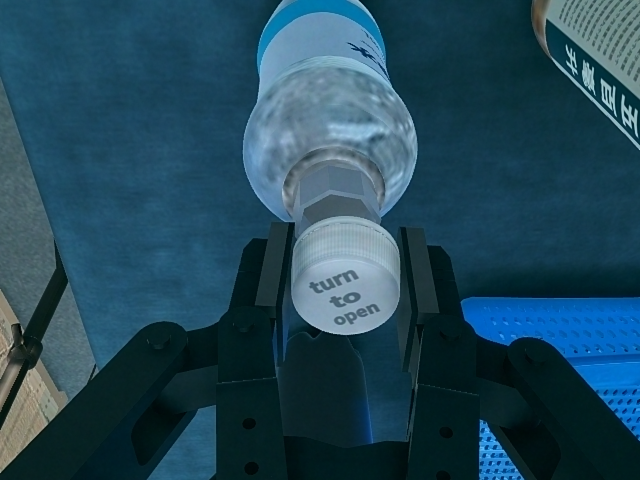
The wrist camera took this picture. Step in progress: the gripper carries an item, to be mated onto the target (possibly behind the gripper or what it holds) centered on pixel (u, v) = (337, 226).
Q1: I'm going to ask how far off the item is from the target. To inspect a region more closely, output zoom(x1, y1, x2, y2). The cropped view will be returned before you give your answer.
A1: zoom(240, 180, 440, 380)
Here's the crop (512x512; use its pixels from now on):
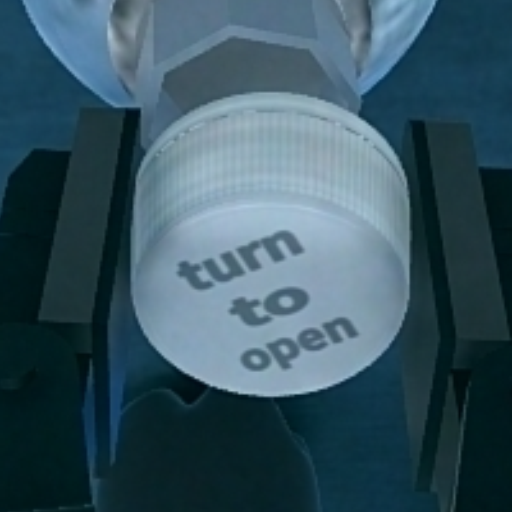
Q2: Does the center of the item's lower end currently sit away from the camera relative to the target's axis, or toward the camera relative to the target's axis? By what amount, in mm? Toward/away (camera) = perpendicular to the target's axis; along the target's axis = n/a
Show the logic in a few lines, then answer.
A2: Leading end at (270, 203), target at (249, 119)
Gap along the axis ≈ 4.8 mm
Pushed straight on, it lands at (267, 177)
Its miss has a component of 59.9 px away from the camera
Scale that way ≈ 7.06 px/mm
Offset = 59.9 / 7.06 = 8.5 mm
Answer: 8.5 mm away
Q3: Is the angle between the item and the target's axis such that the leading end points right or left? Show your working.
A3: Leading end at (270, 203)
10 mm back along its center line: (269, 261)
If it were straight, that would be at (276, 260)
The difference has a component of 6.7 px left
At about 9.28 px/mm, that's 6.7 / 9.28 = 0.7 mm
Its back end leans asin(0.7 / 10) = 4° that way, so its leading end points right
Answer: right
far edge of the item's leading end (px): (280, 304)
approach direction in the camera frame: [-0.03, -0.59, 0.80]
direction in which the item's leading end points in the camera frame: [0.04, -0.60, 0.80]
